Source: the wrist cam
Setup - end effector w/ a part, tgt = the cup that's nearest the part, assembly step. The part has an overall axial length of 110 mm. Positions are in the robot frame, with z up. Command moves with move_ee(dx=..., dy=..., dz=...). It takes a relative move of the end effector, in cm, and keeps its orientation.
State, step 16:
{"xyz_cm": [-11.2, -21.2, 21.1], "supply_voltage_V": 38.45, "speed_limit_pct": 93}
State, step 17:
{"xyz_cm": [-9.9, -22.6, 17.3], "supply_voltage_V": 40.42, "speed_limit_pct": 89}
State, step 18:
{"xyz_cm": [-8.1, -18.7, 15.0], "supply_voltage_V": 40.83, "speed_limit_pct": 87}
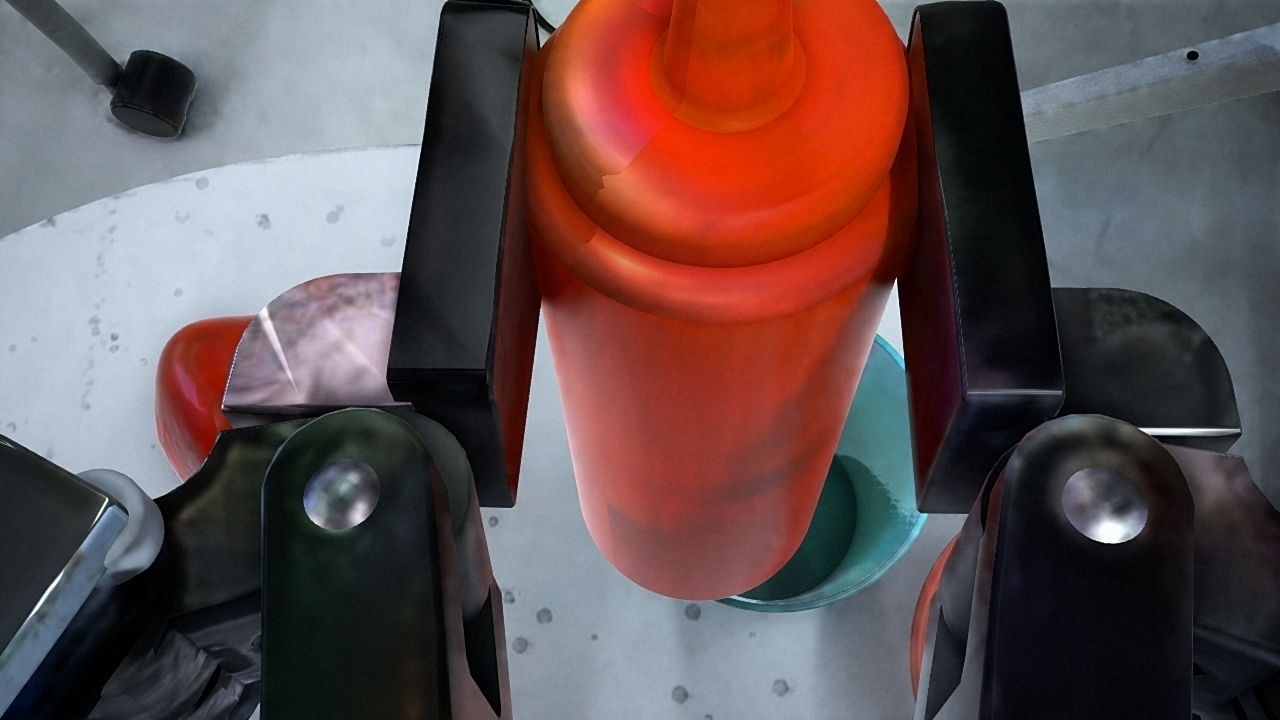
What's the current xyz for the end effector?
[-8.1, -18.7, 15.0]
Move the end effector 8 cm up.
move_ee(dx=0.0, dy=0.0, dz=8.0)
